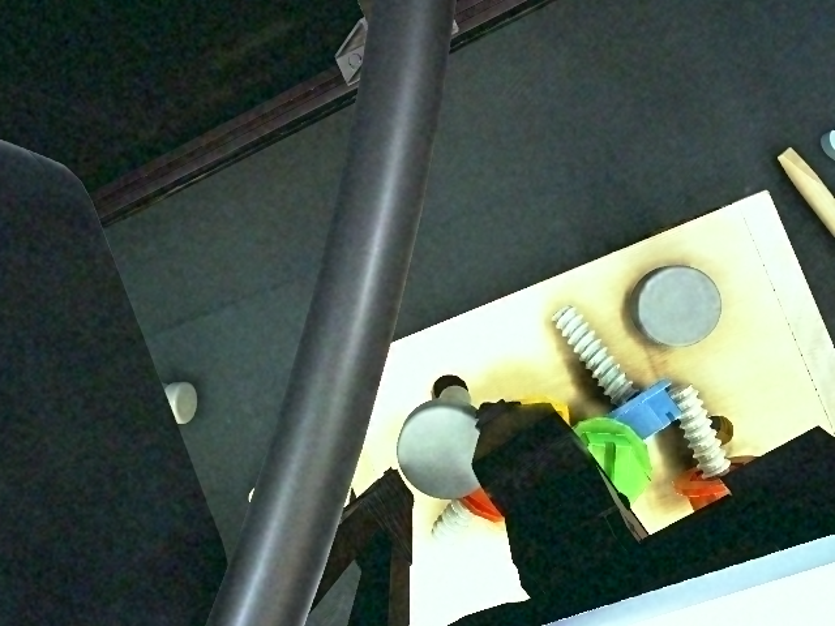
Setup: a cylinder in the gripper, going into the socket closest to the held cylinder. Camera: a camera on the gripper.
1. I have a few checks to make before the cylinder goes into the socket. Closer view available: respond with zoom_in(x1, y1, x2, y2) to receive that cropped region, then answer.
zoom_in(370, 290, 510, 430)
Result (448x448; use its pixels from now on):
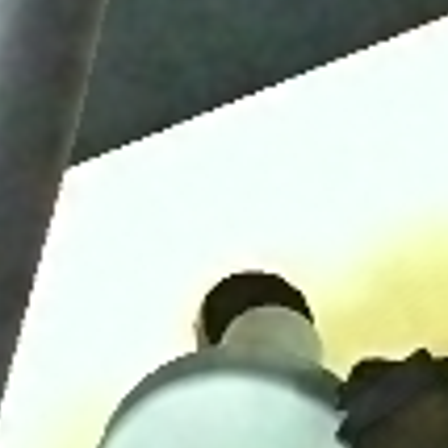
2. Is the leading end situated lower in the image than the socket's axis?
yes
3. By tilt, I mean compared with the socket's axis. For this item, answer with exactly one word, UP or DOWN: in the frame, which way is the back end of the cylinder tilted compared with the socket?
DOWN
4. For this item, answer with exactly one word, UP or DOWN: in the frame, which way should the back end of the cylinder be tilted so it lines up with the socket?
UP
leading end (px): (272, 355)
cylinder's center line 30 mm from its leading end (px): (255, 437)
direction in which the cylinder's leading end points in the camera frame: [0.13, -0.16, 0.98]
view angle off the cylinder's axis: 19°
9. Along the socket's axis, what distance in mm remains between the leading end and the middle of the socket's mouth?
Can't tell exactly from nearly end-on: about 0 to 8 mm. A look from the side would settle it.
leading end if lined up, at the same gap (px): (252, 334)
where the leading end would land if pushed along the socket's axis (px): (273, 350)
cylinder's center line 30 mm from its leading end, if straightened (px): (259, 405)
